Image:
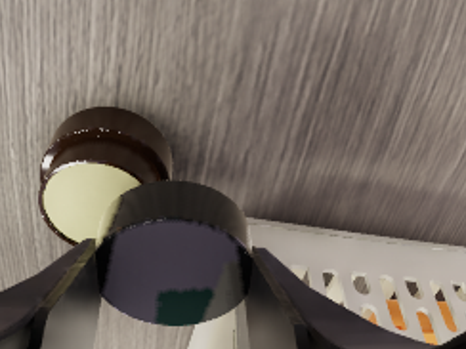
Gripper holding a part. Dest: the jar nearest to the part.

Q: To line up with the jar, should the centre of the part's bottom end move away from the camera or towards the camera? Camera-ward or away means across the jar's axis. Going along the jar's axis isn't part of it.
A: Away

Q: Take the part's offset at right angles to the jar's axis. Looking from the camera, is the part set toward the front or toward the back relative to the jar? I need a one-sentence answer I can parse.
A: It is set toward the front.
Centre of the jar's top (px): (97, 210)
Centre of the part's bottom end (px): (174, 239)
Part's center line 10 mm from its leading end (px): (173, 264)
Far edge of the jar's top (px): (93, 253)
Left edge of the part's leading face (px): (98, 228)
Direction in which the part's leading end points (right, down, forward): [0.00, -0.59, 0.81]
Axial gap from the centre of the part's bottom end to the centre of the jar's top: 0.0135 m
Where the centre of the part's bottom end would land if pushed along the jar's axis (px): (176, 210)
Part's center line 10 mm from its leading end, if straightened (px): (172, 263)
